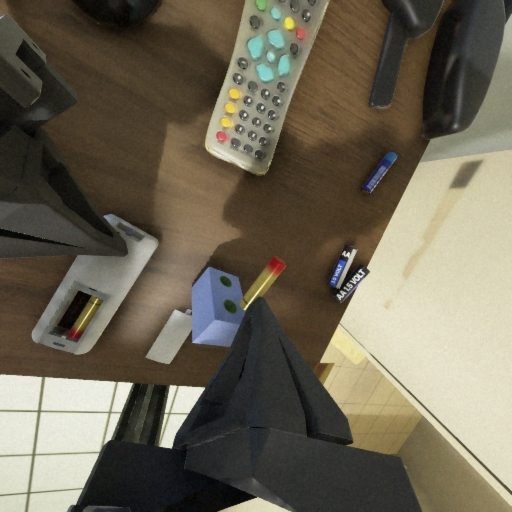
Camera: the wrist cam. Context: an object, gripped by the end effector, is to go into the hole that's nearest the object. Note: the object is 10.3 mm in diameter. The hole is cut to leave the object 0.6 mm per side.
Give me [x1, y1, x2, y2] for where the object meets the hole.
[200, 240, 300, 340]
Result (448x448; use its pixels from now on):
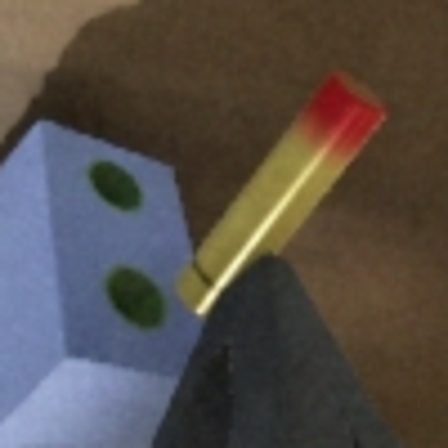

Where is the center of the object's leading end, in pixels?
x=198, y=302

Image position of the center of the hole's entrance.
x=136, y=297

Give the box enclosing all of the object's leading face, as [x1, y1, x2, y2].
[171, 279, 224, 327]

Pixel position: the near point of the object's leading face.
x=186, y=314

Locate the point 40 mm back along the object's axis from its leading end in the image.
x=343, y=113

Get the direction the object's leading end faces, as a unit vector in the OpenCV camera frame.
[-0.56, 0.78, 0.27]

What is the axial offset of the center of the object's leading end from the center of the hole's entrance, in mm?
11.2 mm

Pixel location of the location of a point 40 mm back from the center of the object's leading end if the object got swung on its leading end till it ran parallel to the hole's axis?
x=363, y=143

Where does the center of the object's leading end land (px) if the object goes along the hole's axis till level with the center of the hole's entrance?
x=158, y=341

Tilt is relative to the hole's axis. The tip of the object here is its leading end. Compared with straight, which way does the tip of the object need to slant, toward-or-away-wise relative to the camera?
Away from the camera

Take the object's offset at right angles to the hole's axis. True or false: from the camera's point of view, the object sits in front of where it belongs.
True

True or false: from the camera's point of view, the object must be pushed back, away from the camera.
True

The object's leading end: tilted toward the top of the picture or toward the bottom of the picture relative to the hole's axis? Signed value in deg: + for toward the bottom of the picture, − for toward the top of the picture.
7

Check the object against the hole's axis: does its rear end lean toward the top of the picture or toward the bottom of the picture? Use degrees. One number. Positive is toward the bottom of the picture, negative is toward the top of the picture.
-7

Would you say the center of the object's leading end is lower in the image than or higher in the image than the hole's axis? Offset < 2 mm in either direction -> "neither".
Lower

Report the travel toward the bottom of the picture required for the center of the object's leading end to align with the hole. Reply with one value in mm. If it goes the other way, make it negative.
-7.9
